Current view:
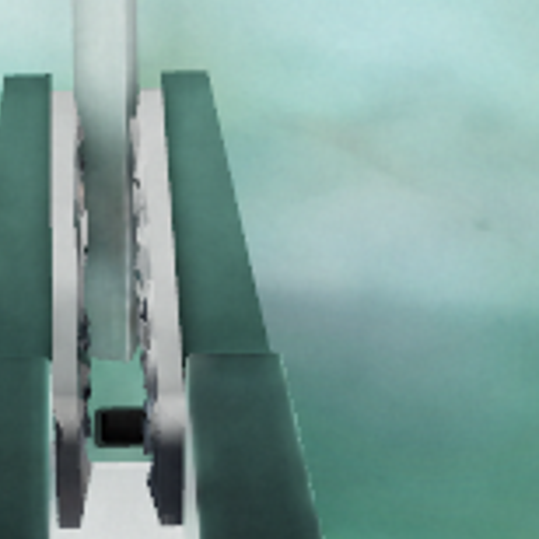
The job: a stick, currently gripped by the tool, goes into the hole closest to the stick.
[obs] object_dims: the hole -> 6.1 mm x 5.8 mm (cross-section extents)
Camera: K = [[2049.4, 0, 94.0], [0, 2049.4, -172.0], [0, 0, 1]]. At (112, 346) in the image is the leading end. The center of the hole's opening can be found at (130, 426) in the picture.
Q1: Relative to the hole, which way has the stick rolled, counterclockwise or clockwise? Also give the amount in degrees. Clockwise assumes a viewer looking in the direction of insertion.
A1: Can't tell exactly from this view: somewhere between 30 deg clockwise and 2 deg clockwise. A closer look or another angle would help.
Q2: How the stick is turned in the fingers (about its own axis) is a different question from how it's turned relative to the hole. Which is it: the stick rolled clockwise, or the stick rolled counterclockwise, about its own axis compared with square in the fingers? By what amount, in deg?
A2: Unclear from this view: probably between 41 deg clockwise and 13 deg clockwise. I'd look again from closer, or from another side.
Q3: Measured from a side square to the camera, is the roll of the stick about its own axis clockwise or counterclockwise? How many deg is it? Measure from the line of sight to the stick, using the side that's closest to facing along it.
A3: Can't tell exactly from this view: probably between 23 deg clockwise and 5 deg counterclockwise. I'd look again from closer, or from another side.
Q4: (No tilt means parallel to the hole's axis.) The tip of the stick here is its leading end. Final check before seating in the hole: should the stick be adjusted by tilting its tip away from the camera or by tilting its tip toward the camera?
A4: It should be adjusted by tilting its tip 3° toward the camera.
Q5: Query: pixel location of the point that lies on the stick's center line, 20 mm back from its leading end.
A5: (108, 161)
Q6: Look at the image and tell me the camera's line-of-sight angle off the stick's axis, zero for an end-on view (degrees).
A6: 59
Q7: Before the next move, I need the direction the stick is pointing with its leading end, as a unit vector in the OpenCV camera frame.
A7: [0.02, 0.95, 0.30]
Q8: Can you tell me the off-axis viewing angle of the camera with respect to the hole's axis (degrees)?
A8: 59
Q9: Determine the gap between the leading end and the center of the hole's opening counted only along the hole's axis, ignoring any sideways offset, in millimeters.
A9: 8.9
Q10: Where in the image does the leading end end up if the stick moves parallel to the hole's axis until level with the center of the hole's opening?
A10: (114, 428)
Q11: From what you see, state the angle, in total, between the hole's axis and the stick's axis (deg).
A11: 3
